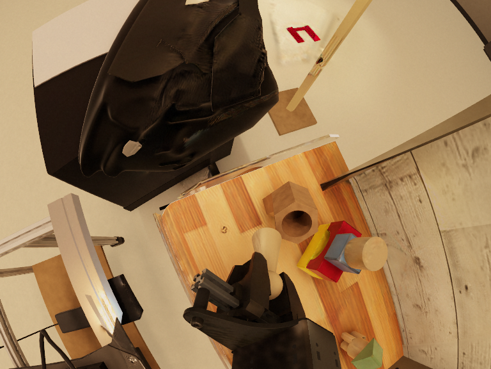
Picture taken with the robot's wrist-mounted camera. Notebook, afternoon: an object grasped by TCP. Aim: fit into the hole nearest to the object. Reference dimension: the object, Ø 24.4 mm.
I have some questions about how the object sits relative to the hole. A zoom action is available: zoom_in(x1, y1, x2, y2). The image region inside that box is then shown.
zoom_in(180, 140, 330, 290)
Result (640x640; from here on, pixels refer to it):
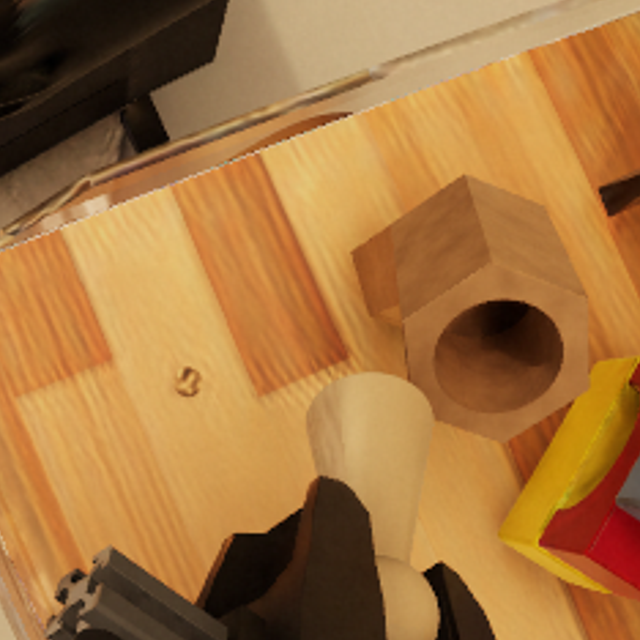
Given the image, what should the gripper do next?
Swing the object's tail end 5 deg closer to the camera, pivoting on its leading end. Move the object 27.0 mm right. Then slide it straight in.
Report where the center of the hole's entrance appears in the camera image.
(498, 358)
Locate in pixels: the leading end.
(369, 422)
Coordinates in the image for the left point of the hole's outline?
(433, 368)
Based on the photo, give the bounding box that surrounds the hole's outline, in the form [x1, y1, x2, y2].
[433, 299, 563, 413]
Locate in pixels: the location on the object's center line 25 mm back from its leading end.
(371, 512)
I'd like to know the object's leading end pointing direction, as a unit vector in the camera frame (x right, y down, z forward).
[0.06, -0.43, 0.90]
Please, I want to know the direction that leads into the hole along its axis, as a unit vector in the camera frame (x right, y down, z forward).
[0.06, -0.36, 0.93]
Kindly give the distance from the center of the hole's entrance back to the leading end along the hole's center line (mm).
15.6 mm
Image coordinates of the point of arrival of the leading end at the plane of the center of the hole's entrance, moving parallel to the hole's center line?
(368, 379)
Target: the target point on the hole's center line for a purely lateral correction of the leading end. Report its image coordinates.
(509, 399)
